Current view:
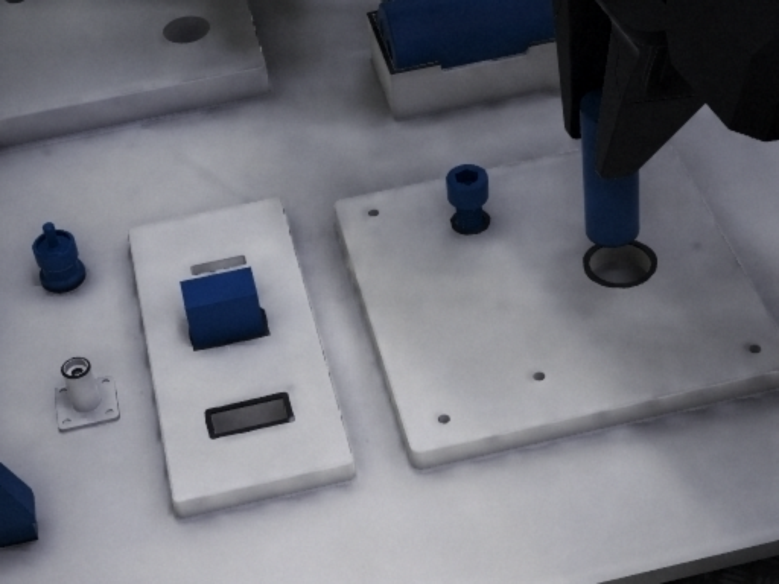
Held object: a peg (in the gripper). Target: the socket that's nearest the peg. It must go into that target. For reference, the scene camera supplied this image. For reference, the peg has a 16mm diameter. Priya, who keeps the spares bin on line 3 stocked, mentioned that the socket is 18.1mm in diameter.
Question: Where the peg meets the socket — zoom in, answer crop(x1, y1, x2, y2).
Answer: crop(500, 120, 680, 300)
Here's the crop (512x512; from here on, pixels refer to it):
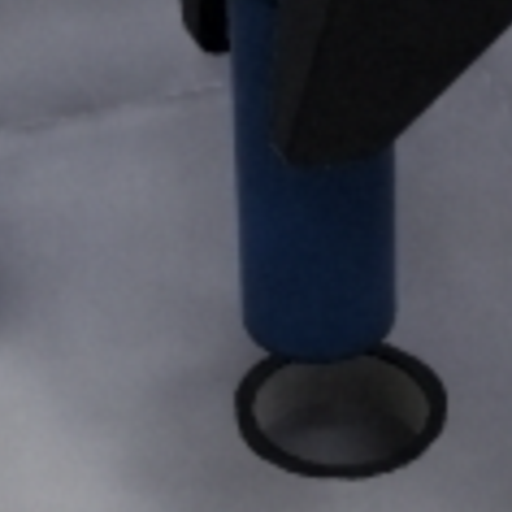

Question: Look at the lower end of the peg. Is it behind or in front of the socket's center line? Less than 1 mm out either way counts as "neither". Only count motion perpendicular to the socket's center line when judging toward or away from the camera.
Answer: Behind

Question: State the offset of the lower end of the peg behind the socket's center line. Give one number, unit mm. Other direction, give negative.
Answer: +3.0

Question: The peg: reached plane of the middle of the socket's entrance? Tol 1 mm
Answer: No

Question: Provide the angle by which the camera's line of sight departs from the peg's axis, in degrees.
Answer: 45 degrees

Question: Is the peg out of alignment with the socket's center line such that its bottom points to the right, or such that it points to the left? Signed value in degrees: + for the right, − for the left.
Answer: +2

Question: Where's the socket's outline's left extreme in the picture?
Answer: (252, 404)

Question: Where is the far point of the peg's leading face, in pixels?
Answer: (320, 259)

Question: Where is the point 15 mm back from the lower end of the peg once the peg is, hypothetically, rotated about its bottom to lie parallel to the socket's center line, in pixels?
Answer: (321, 202)

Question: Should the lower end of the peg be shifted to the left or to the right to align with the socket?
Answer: Right

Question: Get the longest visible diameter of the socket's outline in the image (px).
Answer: 176 px

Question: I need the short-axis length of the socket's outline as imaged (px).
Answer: 118 px

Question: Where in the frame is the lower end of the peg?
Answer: (319, 313)

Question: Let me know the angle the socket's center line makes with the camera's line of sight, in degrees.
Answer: 47 degrees

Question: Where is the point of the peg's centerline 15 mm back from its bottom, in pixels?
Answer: (316, 207)

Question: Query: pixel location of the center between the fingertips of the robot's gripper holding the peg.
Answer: (293, 103)

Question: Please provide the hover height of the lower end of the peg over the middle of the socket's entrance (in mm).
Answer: 10.2 mm

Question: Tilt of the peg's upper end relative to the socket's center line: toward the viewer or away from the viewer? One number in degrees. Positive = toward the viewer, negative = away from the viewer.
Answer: +3

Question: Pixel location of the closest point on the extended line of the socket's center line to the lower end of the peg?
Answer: (342, 333)

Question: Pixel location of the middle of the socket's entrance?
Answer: (340, 405)

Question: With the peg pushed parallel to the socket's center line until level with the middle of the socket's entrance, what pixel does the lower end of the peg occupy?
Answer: (317, 385)

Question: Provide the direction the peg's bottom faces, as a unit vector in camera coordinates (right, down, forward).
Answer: [0.12, 0.68, 0.72]
